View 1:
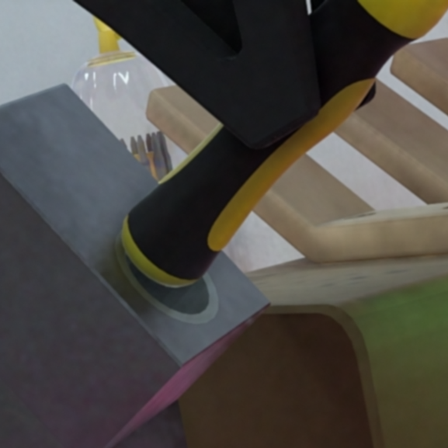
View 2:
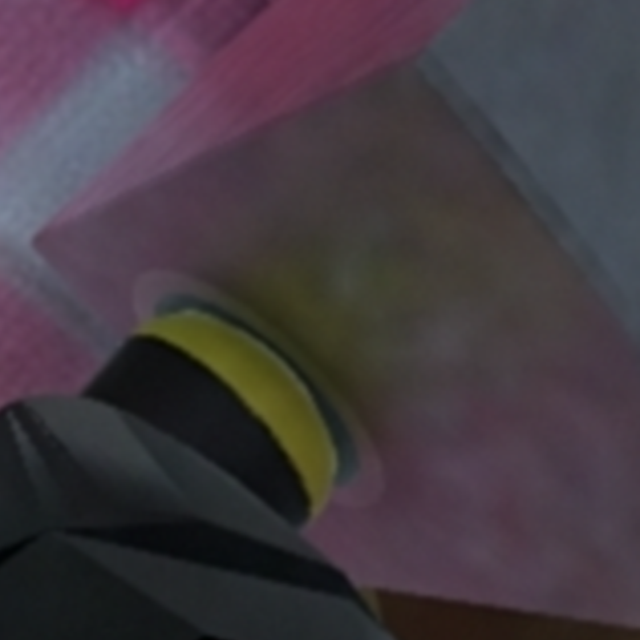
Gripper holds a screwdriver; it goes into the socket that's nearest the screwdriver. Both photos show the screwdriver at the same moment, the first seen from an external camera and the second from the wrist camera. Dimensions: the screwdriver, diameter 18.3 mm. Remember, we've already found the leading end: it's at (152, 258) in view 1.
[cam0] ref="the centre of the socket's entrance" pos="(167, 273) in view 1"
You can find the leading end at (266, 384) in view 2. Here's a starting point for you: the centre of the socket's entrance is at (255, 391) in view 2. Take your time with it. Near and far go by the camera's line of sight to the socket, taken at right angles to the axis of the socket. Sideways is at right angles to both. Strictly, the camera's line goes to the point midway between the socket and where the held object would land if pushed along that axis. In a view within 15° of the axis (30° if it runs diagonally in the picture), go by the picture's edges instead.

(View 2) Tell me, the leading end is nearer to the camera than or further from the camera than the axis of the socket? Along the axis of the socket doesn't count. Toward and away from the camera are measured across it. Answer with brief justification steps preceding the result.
View 2: leading end at (266, 384), socket at (255, 391)
View 1: leading end at (152, 258), socket at (167, 273)
Let g be the gap along the axis, d the offset away from view 2's camera, and s the offset to the right in view 2
s ≈ 0.2 mm
In view 2 it looks -1.0 mm out along the axis: 0.94 g + 0.33 d = -1.0
In view 1 it looks -4.0 mm across the axis (right is positive): 0.99 d - 0.13 s = -4.0
Solving: g = 0.3 mm, d = -4.0 mm
Answer: Nearer
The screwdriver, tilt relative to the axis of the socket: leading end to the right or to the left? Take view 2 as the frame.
Right
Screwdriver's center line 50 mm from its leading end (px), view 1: (314, 77)
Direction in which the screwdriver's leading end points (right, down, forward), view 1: [-0.57, 0.57, 0.59]
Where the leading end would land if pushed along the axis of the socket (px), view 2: (270, 380)
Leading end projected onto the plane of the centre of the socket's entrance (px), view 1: (151, 260)
